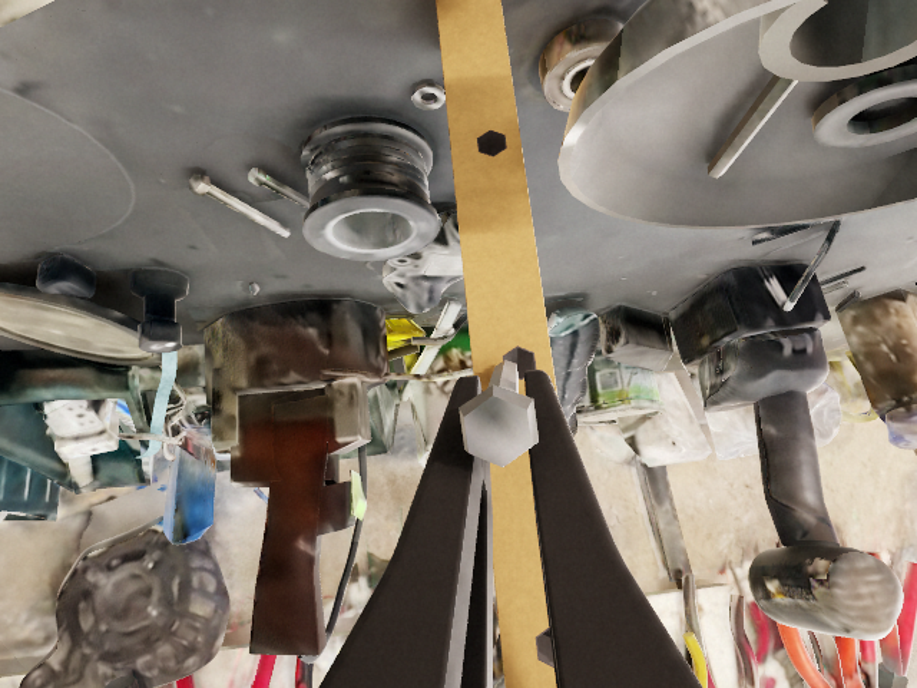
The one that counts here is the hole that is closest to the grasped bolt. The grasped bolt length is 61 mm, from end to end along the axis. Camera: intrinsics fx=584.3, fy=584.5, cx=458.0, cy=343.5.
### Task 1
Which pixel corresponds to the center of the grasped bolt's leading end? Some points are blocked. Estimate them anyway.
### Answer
(506, 371)

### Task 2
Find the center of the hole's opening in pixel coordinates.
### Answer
(519, 362)

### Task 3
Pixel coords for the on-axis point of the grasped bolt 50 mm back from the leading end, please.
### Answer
(500, 413)

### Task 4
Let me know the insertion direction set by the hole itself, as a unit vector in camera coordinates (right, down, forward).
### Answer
[0.10, 0.28, 0.95]

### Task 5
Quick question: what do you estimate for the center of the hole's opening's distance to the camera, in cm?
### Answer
13.0 cm

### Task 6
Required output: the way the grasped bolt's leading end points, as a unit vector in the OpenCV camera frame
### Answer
[0.10, -0.07, 0.99]

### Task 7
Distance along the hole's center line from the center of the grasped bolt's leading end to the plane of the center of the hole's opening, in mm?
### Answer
Can't tell exactly from nearly end-on: probably 0 to 10 mm. A look from the side would help.

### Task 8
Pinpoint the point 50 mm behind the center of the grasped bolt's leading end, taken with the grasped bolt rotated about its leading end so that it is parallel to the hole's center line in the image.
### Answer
(499, 283)

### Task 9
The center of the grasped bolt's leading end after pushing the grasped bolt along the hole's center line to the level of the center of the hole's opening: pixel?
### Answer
(506, 373)

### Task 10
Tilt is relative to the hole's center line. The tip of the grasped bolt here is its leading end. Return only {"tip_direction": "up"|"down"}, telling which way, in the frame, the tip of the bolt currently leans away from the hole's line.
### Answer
{"tip_direction": "up"}

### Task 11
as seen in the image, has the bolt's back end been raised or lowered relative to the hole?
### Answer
it's been lowered.

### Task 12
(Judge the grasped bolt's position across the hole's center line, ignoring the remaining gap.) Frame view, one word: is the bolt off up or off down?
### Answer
down
